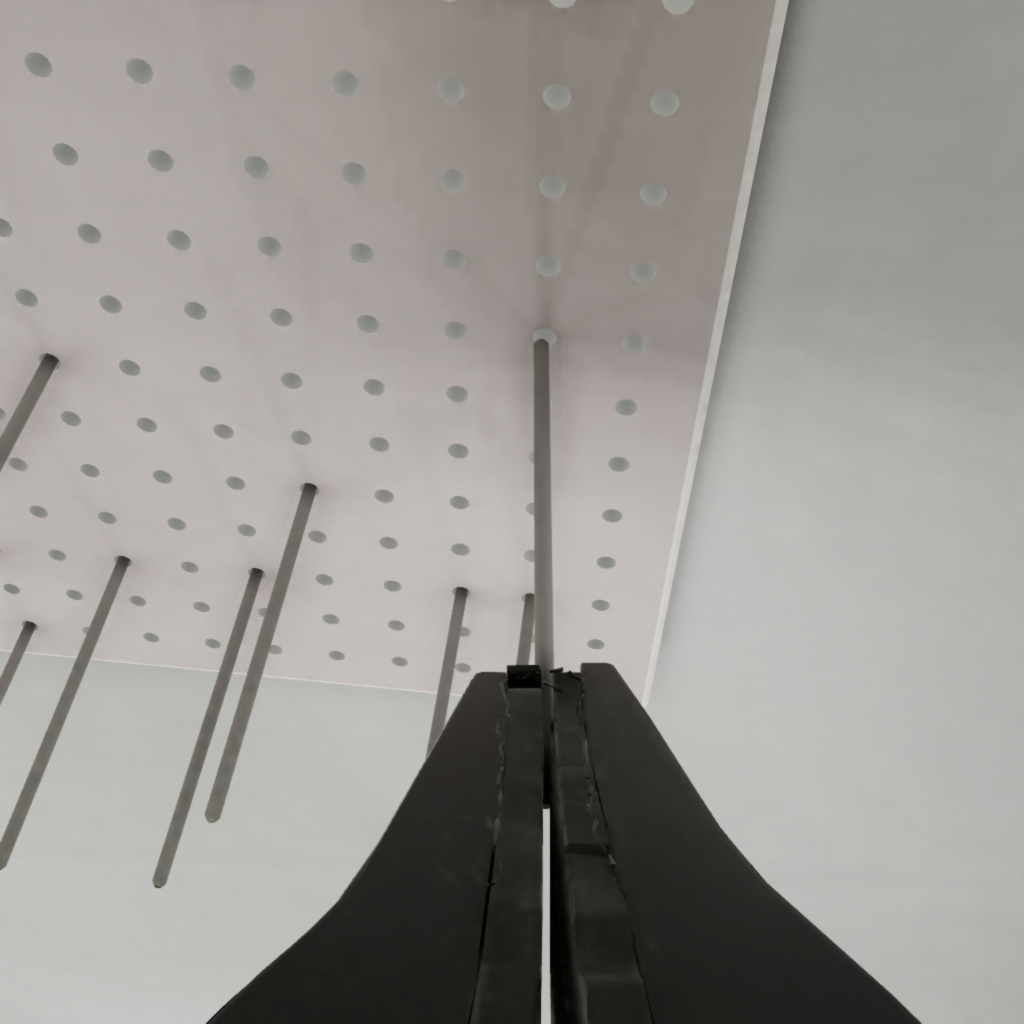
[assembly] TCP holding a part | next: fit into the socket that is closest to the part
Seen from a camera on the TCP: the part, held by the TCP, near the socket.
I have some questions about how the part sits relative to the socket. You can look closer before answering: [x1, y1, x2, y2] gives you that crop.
[360, 260, 640, 540]
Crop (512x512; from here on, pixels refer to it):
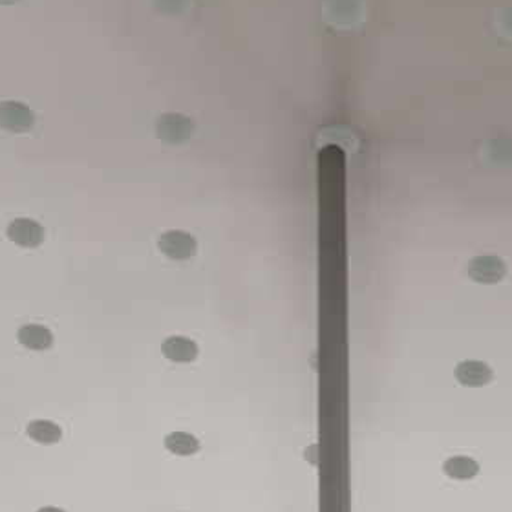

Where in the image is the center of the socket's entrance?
[337, 141]

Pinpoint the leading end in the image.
[331, 149]

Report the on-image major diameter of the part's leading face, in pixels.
28 px

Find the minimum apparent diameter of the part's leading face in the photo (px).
21 px

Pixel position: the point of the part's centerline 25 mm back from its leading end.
[334, 468]

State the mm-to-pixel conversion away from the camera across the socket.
12.5

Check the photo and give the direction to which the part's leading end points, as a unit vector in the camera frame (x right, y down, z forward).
[0.01, -0.77, 0.64]

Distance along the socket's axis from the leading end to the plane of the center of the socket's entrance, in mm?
0.8 mm

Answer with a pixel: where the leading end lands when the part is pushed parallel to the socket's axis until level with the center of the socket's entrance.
[332, 140]

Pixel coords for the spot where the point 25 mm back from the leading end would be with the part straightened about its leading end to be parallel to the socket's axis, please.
[284, 463]

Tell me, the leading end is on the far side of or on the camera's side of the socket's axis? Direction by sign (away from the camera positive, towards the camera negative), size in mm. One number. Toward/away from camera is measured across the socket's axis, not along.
0.0

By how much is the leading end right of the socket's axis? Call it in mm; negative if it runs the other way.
-0.3

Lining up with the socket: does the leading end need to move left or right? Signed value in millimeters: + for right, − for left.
0.3

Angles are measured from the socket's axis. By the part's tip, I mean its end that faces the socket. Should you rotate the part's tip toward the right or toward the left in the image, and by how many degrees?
Toward the right, 6°

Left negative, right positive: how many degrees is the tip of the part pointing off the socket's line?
-6°
